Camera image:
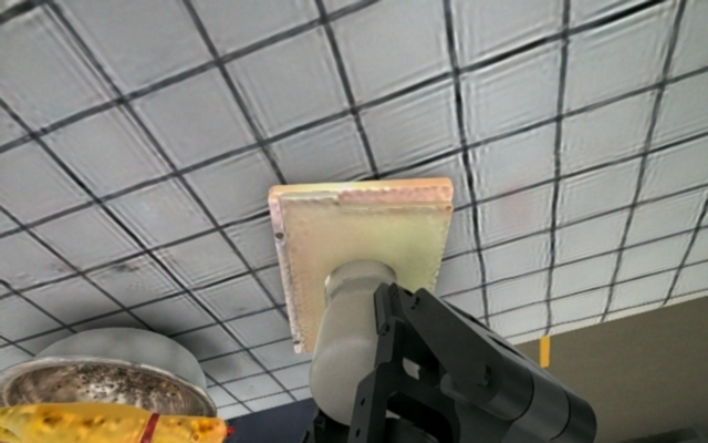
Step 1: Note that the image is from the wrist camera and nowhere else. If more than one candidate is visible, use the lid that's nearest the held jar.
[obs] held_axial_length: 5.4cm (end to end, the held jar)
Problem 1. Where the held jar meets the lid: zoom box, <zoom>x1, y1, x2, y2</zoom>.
<zoom>250, 230, 440, 420</zoom>
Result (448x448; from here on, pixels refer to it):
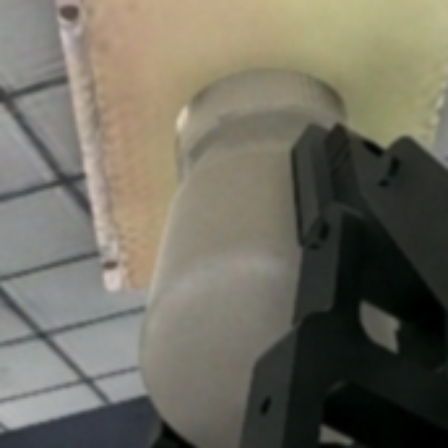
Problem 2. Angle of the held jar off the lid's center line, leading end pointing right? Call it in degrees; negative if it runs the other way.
4.4
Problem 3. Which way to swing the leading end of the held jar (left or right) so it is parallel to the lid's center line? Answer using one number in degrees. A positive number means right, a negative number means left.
-4.4
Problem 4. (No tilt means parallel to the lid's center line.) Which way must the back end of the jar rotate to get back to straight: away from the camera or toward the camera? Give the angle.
Away from the camera, 22.2°
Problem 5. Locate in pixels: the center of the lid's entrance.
(267, 168)
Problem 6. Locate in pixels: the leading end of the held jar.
(270, 203)
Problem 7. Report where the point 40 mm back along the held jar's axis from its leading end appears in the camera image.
(267, 316)
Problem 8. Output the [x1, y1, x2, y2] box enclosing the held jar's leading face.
[185, 126, 355, 276]
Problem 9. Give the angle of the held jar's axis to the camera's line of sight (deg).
32.0°
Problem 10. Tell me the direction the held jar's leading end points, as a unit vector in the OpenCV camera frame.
[0.04, -0.28, 0.96]
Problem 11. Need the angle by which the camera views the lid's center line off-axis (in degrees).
51.5°
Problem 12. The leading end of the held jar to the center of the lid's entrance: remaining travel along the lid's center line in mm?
10.8 mm
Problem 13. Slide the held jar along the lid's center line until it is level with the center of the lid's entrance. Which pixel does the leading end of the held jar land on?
(265, 168)
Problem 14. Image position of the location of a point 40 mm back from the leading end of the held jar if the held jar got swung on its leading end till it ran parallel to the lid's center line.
(289, 367)
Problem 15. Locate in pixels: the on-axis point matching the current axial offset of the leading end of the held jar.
(271, 203)
